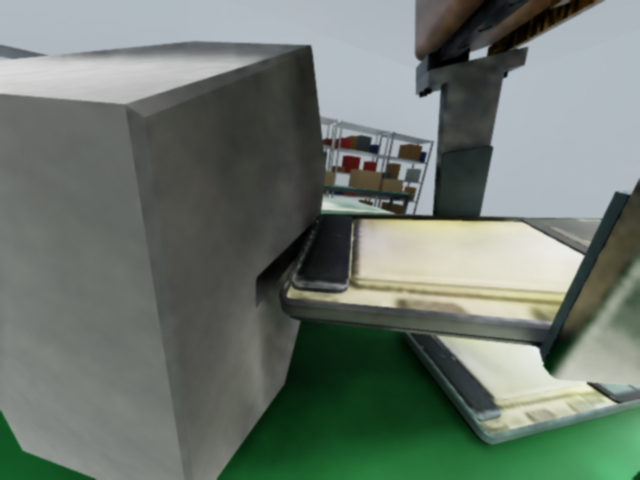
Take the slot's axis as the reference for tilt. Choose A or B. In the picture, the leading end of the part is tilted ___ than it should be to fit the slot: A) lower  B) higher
A
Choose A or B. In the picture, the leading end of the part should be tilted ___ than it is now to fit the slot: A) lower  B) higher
B
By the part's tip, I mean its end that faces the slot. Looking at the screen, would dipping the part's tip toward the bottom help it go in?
No
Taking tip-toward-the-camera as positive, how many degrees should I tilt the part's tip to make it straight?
3 degrees
